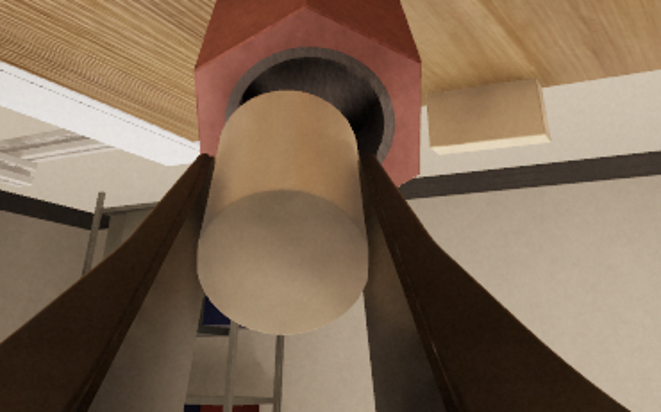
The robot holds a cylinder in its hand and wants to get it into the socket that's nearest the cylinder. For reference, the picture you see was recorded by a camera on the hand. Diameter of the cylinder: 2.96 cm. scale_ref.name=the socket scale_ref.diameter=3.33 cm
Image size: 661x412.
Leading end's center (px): (288, 151)
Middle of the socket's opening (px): (310, 125)
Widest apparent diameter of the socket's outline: 149 px
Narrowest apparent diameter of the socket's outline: 132 px
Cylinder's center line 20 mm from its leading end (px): (284, 220)
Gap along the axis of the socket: 7.2 mm
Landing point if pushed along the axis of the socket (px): (289, 131)
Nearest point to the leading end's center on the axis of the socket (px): (310, 145)
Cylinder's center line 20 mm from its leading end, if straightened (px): (285, 219)
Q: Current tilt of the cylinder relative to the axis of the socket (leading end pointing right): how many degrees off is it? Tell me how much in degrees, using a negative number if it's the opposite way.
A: 0.5
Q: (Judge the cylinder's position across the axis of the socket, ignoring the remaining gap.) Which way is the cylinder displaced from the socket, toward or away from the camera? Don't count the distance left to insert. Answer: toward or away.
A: away
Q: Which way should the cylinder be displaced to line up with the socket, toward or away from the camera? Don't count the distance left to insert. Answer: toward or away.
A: toward
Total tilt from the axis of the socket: 0.6 deg
